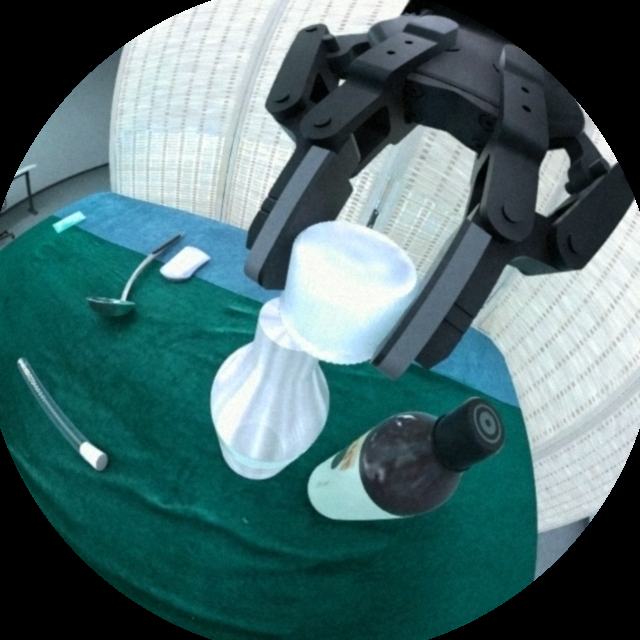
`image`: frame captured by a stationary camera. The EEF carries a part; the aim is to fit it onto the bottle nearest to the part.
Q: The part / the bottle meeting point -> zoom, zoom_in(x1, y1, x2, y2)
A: zoom_in(170, 190, 400, 420)
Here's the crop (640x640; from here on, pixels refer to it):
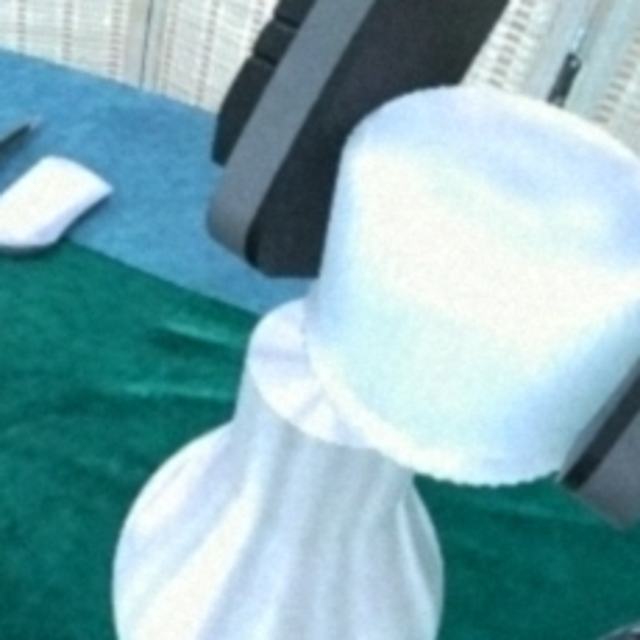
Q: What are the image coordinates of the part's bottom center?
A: (464, 339)
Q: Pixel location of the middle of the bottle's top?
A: (352, 363)
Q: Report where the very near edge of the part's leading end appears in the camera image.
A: (421, 474)
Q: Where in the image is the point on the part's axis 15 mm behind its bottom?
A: (508, 235)
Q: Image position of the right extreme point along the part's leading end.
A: (612, 395)
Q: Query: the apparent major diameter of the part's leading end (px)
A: 322 px
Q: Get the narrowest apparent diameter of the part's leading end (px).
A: 240 px
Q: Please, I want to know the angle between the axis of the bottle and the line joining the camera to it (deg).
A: 46 degrees
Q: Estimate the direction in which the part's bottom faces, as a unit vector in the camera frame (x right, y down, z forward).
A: [-0.21, 0.60, 0.77]
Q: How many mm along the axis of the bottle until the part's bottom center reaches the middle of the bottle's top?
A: 13.5 mm
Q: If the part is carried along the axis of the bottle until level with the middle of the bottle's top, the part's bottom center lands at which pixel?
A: (426, 418)
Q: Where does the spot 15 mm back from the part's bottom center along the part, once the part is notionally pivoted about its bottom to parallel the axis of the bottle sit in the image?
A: (519, 226)
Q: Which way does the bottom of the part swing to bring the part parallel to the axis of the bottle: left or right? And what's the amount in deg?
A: Left, 3 degrees
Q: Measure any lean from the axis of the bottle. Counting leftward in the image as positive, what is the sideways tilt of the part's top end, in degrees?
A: 3°
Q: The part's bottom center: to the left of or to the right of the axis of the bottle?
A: Right
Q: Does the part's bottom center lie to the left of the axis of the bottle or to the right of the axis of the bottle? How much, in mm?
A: Right, 11.0 mm
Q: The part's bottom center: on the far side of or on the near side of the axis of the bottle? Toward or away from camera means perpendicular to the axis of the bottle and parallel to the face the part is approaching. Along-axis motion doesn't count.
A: Near side
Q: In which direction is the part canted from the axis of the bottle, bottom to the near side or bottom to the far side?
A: Far side
